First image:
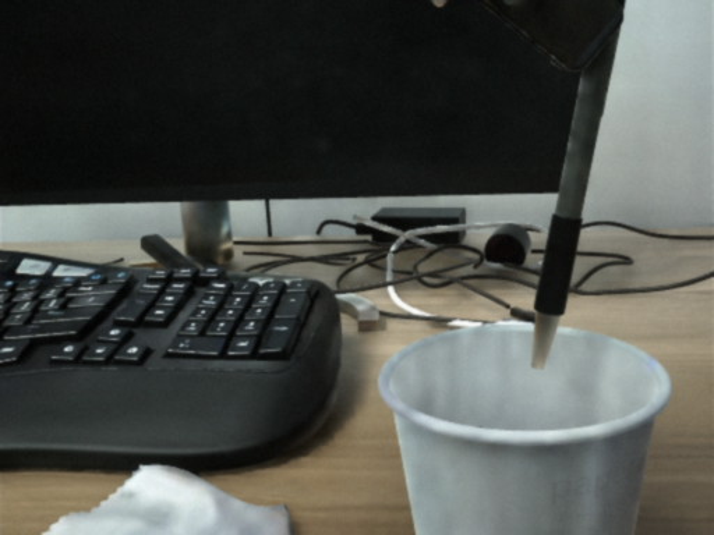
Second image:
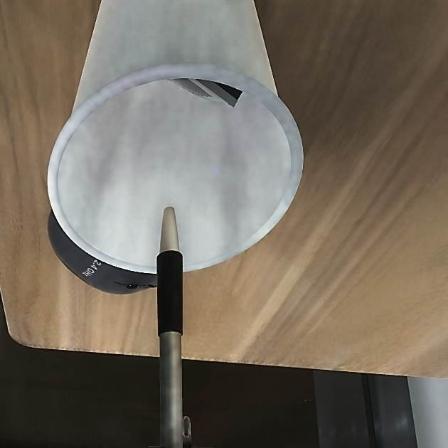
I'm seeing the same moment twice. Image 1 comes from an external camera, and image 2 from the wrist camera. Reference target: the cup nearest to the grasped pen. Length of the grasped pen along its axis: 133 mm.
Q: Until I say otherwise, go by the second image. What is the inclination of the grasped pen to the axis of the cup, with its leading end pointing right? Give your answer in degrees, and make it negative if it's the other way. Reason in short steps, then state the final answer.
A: Leading end at [169, 209]
50 mm back along its center line: [170, 339]
If it were straight, that would be at [168, 327]
The difference has a component of 2.5 px right
At about 2.88 px/mm, that's 2.5 / 2.88 = 0.9 mm
Its rear end leans asin(0.9 / 50) = 1° that way, so its leading end points left
Answer: -1

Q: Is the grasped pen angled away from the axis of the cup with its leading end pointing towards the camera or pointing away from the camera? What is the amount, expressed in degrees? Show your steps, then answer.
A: If it were straight, the grasped pen would be seen about 46° from end-on
It's seen about 57° from end-on
Its rear end leans 57 - 46 = 11° away from the camera, so its leading end points towards the camera
Answer: Towards, 11°

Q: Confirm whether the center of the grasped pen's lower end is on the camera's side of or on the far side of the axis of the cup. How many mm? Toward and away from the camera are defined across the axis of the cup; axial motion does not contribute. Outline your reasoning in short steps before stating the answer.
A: The second image: leading end at [169, 209], cup at [169, 195]
The first image: leading end at [537, 367], cup at [520, 371]
Let g be the gap along the axis, d the offset away from the second image's camera, and s the offset to the right in the second image
s ≈ -0.2 mm
In the second image it looks 4.7 mm out along the axis: 0.71 g + 0.71 d = 4.7
In the first image it looks 5.4 mm across the axis (right is positive): 0.97 d - 0.24 s = 5.4
Solving: g = 1.1 mm, d = 5.5 mm
Answer: Far side, 5.5 mm
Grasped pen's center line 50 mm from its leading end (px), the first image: [568, 211]
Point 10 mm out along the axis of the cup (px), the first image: [519, 341]
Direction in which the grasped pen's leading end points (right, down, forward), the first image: [-0.13, 0.96, 0.24]
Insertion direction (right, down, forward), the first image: [0.05, 0.96, 0.27]
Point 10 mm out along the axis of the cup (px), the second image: [169, 218]
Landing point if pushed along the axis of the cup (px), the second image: [169, 207]
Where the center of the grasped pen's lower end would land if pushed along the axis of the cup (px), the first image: [537, 370]
